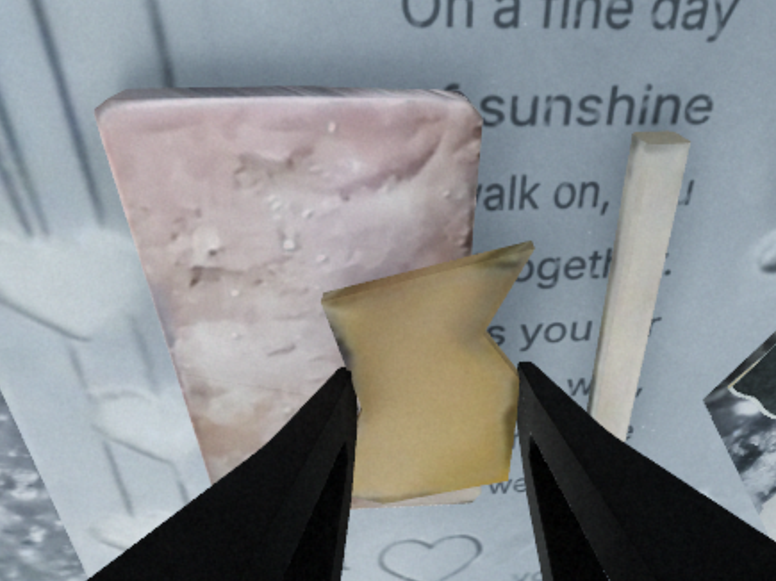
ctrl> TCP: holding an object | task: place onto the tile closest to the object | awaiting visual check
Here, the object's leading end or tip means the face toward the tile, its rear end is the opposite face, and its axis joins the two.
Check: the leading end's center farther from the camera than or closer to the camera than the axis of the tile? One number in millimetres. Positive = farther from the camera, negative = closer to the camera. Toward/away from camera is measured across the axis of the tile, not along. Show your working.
Leading end at (420, 382), tile at (331, 351)
Gap along the axis ≈ 5.6 mm
Pushed straight on, it lands at (419, 364)
Its miss has a component of 14.6 px farther from the camera
Scale that way ≈ 3.5 px/mm
Offset = 14.6 / 3.5 = 4.2 mm
So: 4.2
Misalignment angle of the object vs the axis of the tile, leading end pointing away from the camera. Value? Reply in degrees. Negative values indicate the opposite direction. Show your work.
Leading end at (420, 382)
10 mm back along its center line: (420, 420)
If it were straight, that would be at (423, 419)
The difference has a component of 0.4 px farther from the camera
At about 3.66 px/mm, that's 0.4 / 3.66 = 0.1 mm
Its rear end leans asin(0.1 / 10) = 1° that way, so its leading end points closer to the camera
So: -1
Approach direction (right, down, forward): [-0.11, -0.43, 0.89]
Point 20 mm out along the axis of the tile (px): (321, 425)
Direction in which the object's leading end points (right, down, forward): [-0.04, -0.44, 0.90]
